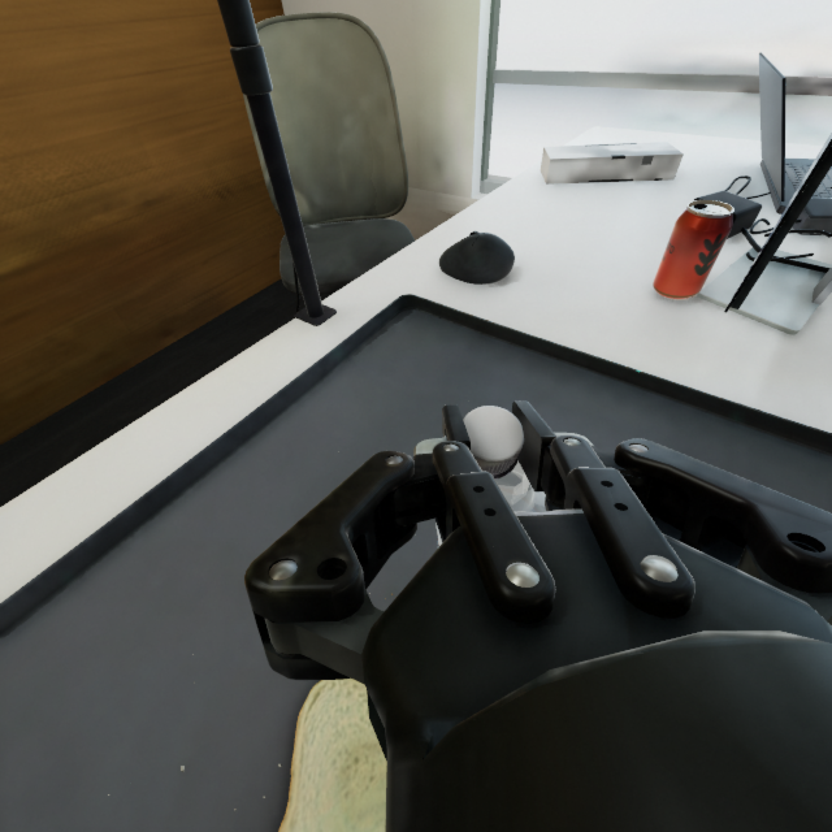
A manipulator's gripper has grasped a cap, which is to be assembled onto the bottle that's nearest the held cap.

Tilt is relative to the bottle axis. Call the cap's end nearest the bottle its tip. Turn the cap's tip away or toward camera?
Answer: toward
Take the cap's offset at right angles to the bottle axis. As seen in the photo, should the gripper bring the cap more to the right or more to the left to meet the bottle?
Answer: It should bring it more to the right.
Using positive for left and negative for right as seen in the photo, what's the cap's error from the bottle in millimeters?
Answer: +10 mm
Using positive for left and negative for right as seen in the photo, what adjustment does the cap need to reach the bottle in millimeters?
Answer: -10 mm
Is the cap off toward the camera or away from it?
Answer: away
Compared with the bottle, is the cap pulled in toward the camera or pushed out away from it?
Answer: Pushed out
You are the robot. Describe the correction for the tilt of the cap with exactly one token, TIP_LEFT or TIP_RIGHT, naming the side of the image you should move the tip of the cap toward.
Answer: TIP_RIGHT
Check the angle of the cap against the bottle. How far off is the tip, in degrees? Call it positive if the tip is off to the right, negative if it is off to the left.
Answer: -6°
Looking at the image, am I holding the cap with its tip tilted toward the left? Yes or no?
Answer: Yes
